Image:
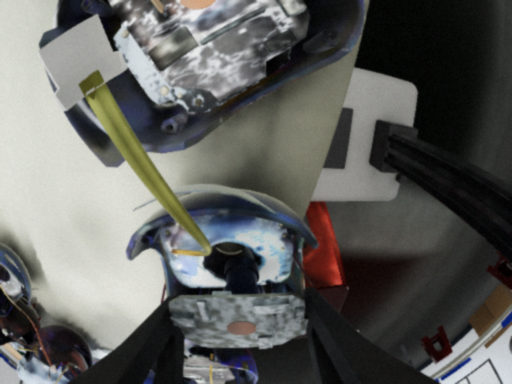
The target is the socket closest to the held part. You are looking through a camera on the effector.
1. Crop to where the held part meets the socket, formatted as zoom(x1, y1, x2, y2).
zoom(170, 220, 320, 370)
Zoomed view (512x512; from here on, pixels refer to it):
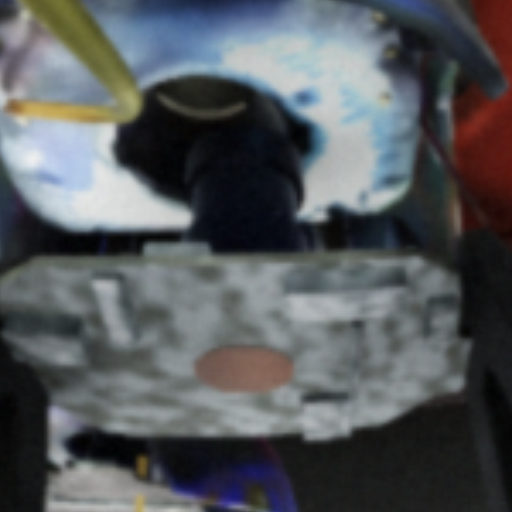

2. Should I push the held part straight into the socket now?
No. Shift the held part 6 mm to the left and 4 mm toward the viewer. Then push it straight in.

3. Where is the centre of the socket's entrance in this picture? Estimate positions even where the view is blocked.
(202, 142)

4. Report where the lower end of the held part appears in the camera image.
(244, 164)

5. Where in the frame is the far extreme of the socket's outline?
(202, 200)

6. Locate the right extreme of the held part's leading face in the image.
(302, 165)

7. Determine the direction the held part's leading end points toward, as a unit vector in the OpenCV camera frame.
[-0.04, -0.43, 0.90]

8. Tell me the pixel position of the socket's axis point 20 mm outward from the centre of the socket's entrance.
(197, 256)

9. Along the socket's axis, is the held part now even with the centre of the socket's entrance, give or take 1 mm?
Yes

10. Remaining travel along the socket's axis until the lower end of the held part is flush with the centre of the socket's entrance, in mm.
0 mm

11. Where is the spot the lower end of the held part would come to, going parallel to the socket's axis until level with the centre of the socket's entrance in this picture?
(244, 162)

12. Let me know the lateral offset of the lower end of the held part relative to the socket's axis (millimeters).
7
